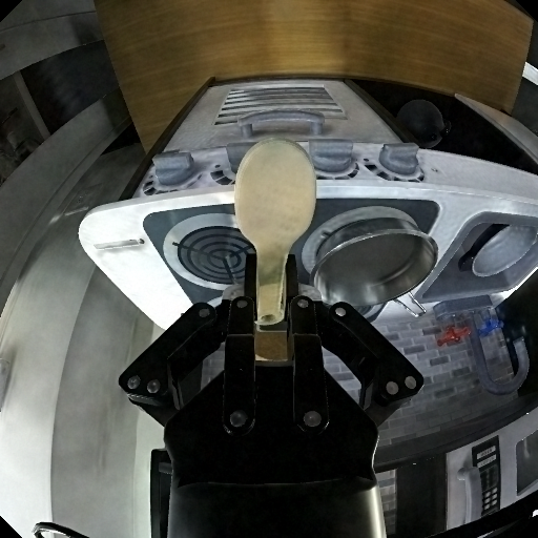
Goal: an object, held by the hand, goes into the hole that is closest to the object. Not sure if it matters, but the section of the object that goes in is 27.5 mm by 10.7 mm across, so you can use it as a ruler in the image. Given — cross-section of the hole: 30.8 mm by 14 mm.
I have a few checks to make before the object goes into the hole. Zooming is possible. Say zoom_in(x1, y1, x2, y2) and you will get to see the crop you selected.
zoom_in(200, 220, 310, 330)
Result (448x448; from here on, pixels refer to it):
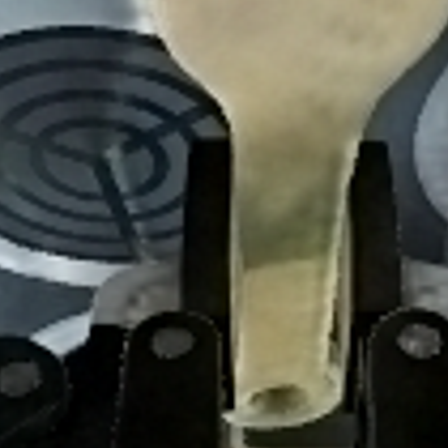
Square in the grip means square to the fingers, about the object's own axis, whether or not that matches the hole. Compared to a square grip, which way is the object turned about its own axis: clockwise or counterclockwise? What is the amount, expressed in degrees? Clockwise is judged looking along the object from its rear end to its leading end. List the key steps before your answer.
Across its leading end, its midline runs from [247, 412] to [302, 407]
Square in the fingers, that would run from [247, 409] to [303, 410]
So it's rolled about 7° counterclockwise
Final answer: 7° counterclockwise
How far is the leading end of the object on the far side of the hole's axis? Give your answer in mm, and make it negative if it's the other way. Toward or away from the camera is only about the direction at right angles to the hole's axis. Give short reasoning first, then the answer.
Leading end at [275, 409], hole at [314, 421]
Gap along the axis ≈ 0.8 mm
Pushed straight in, it lands at [275, 411]
Its miss has a component of 5.6 px away from the camera
Scale that way ≈ 4.2 px/mm
Offset = 5.6 / 4.2 = 1.3 mm
Final answer: 1.3
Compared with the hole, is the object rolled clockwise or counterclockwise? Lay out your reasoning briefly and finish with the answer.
Across its leading end, its midline runs from [247, 412] to [302, 407]
Matched to the hole, that would run from [247, 409] to [303, 410]
So it's rolled about 7° counterclockwise
Final answer: counterclockwise
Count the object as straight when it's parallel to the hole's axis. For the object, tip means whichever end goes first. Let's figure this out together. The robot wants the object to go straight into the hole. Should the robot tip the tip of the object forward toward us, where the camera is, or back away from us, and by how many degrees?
Back away from us, 4 degrees.
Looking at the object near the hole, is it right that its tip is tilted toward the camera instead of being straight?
Yes
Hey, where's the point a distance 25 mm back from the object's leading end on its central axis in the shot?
[279, 352]
